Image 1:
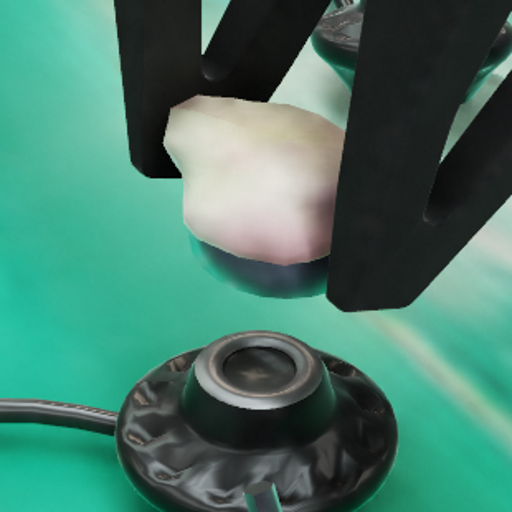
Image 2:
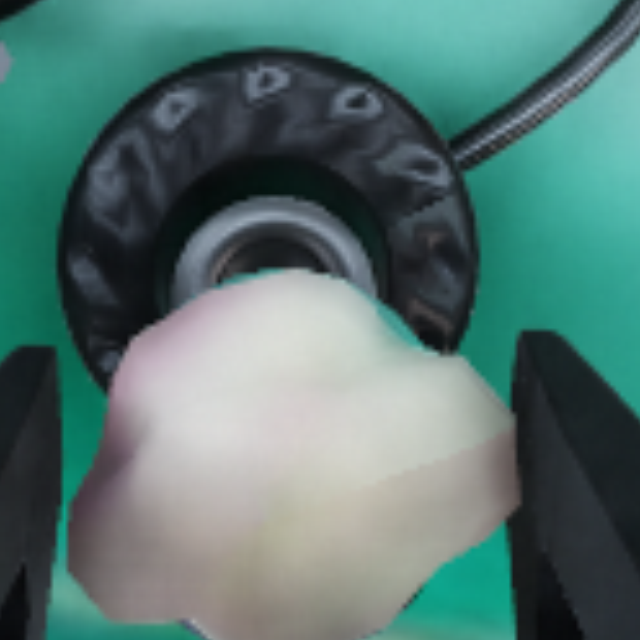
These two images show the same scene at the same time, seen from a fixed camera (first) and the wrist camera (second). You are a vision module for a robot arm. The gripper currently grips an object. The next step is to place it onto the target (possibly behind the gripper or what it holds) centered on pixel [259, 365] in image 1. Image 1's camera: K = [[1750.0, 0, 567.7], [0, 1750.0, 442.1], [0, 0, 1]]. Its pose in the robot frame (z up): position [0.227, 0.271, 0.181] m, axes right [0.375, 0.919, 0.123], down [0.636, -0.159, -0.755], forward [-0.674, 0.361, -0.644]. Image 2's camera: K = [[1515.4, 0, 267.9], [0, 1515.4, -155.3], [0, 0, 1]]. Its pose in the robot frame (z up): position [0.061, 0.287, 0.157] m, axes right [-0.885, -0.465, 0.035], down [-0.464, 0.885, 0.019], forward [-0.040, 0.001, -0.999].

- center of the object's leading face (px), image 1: (283, 238)
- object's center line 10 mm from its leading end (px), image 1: (284, 179)
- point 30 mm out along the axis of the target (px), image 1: (261, 184)
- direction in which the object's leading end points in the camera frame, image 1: [-0.13, 0.70, 0.70]
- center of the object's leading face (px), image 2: (284, 437)
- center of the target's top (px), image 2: (273, 299)
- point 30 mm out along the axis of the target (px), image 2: (290, 439)
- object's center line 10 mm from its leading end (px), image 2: (281, 489)
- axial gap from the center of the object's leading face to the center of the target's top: 19.8 mm
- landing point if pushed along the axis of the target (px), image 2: (273, 345)
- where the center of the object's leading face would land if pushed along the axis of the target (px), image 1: (280, 353)
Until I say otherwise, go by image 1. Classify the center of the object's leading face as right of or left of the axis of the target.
right
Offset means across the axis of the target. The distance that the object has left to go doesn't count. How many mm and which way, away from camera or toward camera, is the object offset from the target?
2.8 mm away from the camera.
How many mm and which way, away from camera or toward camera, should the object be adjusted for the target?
2.8 mm toward the camera.
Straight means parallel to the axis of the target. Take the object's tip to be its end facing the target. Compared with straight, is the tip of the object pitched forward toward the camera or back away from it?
The tip is pitched back away from the camera.
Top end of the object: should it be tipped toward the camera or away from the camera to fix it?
away
